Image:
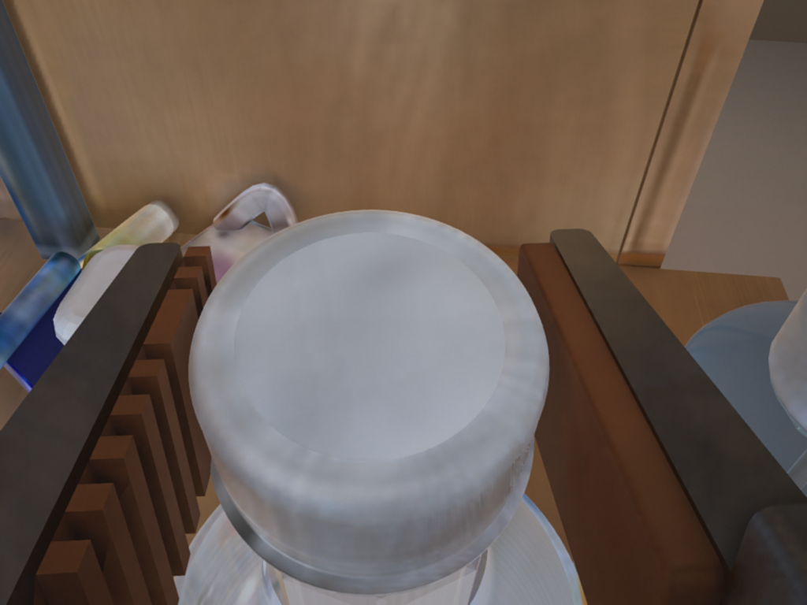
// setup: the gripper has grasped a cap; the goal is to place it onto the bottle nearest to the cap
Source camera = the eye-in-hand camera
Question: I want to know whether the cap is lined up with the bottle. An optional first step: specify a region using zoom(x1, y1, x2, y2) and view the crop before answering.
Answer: zoom(180, 125, 660, 605)
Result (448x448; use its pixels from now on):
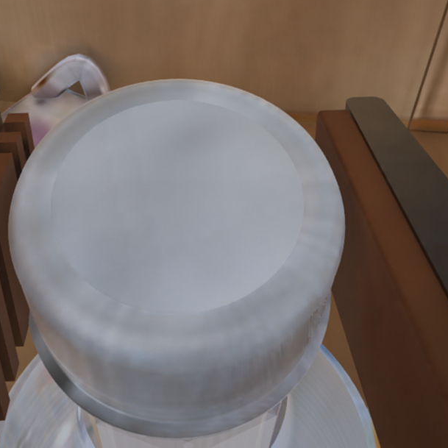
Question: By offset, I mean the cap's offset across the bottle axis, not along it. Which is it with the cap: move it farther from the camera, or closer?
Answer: Move it closer to the camera, 2.8 mm.
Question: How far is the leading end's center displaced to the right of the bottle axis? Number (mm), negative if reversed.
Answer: -0.4
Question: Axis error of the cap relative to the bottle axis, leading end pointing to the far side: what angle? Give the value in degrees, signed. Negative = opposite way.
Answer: +7
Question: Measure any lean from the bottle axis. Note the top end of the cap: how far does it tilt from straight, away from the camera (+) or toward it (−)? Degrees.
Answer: -7°
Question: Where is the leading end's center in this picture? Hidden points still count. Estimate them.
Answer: (179, 285)
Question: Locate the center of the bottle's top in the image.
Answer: (183, 337)
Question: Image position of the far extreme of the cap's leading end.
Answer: (179, 165)
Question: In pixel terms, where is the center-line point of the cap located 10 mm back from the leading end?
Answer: (178, 237)
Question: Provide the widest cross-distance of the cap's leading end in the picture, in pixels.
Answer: 298
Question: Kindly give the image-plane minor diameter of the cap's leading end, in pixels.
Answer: 275
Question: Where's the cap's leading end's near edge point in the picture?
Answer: (180, 441)
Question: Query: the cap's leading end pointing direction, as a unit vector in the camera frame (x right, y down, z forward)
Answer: [-0.03, 0.58, 0.81]
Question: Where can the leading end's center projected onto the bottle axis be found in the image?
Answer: (183, 309)
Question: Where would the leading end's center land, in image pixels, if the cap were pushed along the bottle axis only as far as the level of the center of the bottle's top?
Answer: (180, 314)
